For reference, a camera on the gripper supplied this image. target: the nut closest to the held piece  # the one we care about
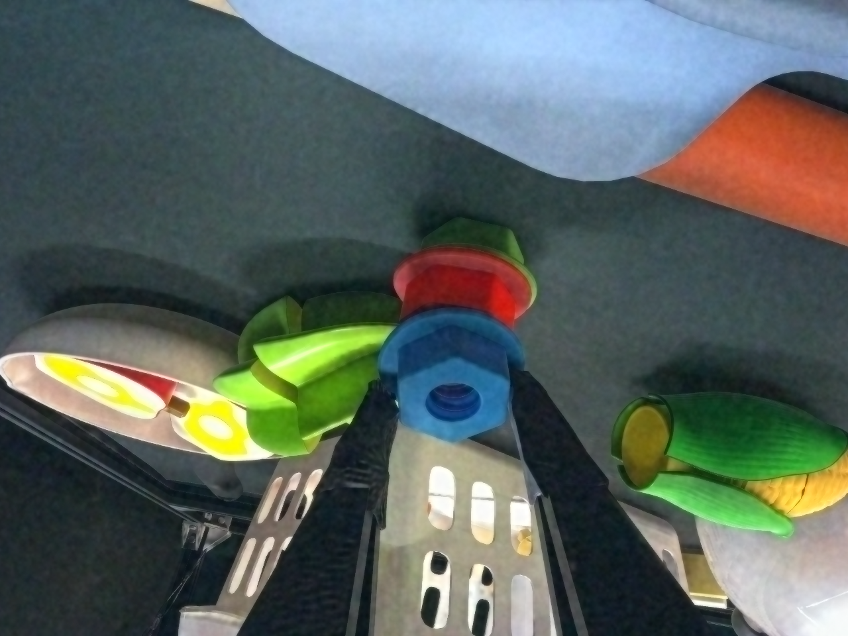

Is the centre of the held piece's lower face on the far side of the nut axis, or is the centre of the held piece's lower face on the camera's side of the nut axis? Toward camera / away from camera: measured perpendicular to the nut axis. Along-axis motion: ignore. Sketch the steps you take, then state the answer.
Leading end at (450, 363), nut at (454, 332)
Gap along the axis ≈ 7.0 mm
Pushed straight on, it lands at (455, 337)
Its miss has a component of 5.0 px away from the camera
Scale that way ≈ 1.89 px/mm
Offset = 5.0 / 1.89 = 2.6 mm
So: Far side

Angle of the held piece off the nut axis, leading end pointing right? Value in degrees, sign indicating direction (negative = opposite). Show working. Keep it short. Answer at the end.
Leading end at (450, 363)
10 mm back along its center line: (452, 393)
If it were straight, that would be at (444, 402)
The difference has a component of 6.4 px right
At about 4.41 px/mm, that's 6.4 / 4.41 = 1.5 mm
Its tail end leans asin(1.5 / 10) = 9° that way, so its leading end points left
So: -9

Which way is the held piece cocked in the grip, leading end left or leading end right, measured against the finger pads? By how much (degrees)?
Left, 1°

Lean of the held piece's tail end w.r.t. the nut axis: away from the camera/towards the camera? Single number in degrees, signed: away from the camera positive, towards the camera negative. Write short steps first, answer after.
If it were straight, the held piece would be seen about 66° from end-on
It's seen about 43° from end-on
Its tail end leans 66 - 43 = 23° towards the camera, so its leading end points away from the camera
So: -23

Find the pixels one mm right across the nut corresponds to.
4.2

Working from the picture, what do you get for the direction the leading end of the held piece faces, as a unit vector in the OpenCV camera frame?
[-0.01, -0.62, 0.79]

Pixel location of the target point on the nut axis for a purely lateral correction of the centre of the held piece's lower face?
(450, 358)

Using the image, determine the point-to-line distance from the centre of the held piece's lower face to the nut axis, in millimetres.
2.6 mm
